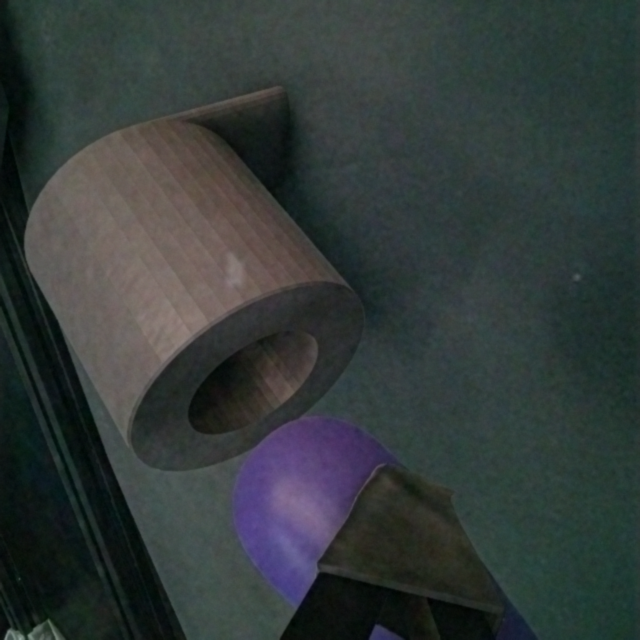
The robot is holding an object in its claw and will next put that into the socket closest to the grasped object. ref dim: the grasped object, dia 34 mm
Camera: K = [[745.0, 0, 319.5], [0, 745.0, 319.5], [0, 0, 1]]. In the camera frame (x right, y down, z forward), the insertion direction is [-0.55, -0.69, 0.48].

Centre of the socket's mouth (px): (255, 384)
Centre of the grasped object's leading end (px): (263, 446)
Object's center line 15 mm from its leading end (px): (313, 497)
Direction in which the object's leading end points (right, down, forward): [-0.69, -0.62, 0.37]
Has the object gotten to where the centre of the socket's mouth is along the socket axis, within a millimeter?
No
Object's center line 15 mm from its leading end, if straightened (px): (302, 504)
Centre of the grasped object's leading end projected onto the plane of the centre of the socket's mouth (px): (212, 369)
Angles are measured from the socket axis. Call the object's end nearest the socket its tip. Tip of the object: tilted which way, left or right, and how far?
9.7° to the left
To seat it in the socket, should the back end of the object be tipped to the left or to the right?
left
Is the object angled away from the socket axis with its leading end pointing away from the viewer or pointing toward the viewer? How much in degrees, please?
4.9° toward
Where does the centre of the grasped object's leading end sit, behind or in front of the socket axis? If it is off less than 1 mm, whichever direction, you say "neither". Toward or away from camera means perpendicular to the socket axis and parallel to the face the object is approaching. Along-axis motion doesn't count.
In front
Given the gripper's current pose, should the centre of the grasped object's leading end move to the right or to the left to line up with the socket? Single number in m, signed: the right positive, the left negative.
+0.0061
